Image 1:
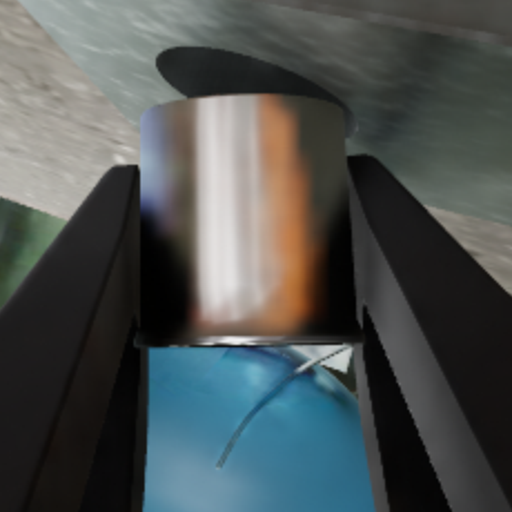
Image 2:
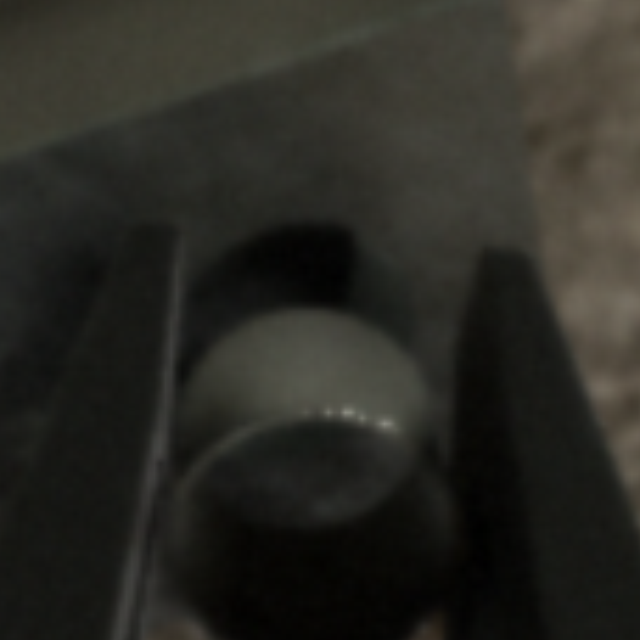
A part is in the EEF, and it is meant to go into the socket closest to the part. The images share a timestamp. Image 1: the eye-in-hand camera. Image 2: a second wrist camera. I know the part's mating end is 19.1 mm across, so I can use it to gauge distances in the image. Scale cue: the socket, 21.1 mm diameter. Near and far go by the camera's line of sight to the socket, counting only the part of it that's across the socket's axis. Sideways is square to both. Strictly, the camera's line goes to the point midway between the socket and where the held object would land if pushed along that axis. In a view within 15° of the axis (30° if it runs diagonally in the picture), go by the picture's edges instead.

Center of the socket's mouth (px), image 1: (254, 96)
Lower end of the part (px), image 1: (241, 115)
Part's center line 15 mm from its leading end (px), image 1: (247, 281)
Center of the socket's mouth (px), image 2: (290, 346)
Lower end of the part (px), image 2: (304, 423)
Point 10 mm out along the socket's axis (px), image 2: (339, 409)
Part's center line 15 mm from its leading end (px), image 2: (311, 510)
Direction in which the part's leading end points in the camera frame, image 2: [0.04, -0.17, 0.98]
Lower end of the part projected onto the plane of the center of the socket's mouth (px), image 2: (286, 400)
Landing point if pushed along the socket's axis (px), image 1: (253, 79)
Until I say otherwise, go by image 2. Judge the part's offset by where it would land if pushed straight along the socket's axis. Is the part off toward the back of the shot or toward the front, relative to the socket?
Toward the back
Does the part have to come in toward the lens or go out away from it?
in
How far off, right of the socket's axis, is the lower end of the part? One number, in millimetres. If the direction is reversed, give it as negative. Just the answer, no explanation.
-2.7
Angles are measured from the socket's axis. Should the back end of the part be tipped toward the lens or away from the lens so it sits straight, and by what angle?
Away from the lens, 18°
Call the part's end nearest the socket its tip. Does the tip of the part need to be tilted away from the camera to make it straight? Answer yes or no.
no
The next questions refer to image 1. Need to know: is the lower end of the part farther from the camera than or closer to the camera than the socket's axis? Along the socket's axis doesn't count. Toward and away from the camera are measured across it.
Closer
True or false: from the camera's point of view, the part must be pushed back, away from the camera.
True
